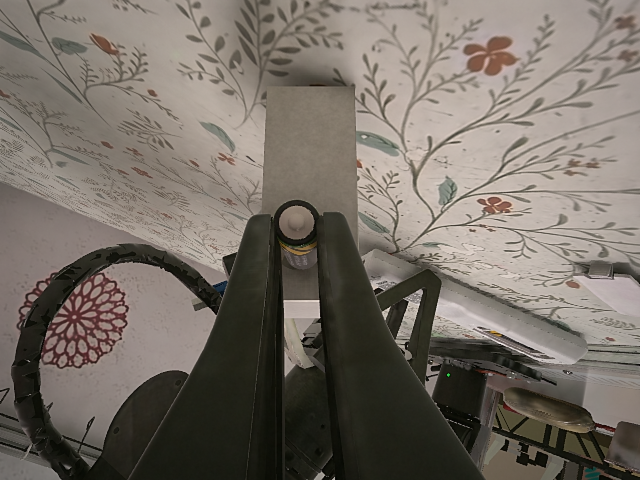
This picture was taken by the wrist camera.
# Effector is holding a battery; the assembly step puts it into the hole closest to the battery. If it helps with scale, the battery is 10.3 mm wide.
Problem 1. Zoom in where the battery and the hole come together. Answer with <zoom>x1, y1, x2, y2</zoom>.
<zoom>230, 190, 350, 310</zoom>
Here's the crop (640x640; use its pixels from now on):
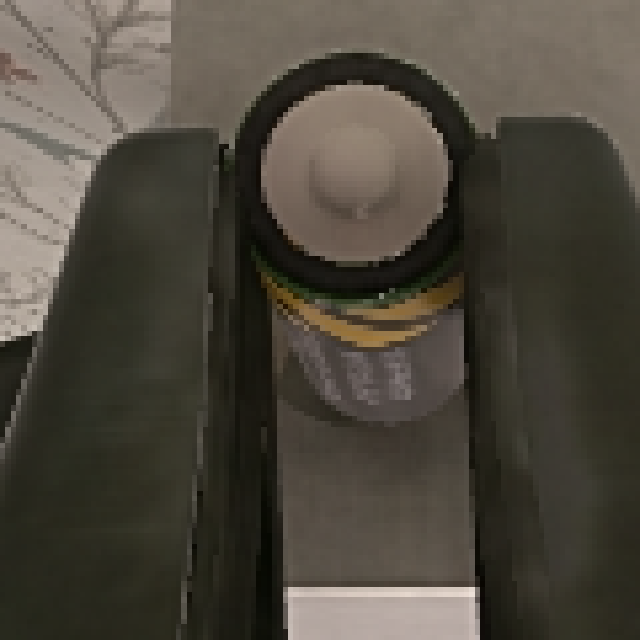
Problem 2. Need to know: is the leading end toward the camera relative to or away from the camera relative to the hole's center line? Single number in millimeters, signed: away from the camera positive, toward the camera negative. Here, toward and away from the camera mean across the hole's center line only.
-2.8
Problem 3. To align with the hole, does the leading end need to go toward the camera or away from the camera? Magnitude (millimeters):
2.8 mm away
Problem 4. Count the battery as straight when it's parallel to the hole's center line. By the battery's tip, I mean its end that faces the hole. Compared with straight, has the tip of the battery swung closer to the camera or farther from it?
farther
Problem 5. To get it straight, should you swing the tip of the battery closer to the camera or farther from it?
closer
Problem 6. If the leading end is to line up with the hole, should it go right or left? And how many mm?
0.8 mm left
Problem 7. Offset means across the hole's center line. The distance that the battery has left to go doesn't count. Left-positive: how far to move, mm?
0.8 mm
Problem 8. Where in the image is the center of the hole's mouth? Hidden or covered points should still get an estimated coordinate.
x=366, y=298
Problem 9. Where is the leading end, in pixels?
x=387, y=337
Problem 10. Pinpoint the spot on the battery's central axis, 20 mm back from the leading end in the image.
x=375, y=276
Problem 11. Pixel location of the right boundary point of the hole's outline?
x=497, y=277
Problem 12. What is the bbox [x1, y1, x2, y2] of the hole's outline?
[234, 173, 499, 428]
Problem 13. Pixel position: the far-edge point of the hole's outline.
x=346, y=174
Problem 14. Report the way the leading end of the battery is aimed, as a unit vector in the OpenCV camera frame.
[-0.01, 0.18, 0.98]
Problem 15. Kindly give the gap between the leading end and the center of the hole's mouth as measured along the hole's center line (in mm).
1.2
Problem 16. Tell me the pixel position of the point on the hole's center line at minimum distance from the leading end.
x=365, y=292
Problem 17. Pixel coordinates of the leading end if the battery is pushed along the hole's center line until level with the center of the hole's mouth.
x=388, y=342
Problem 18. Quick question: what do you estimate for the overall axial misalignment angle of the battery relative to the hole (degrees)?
7
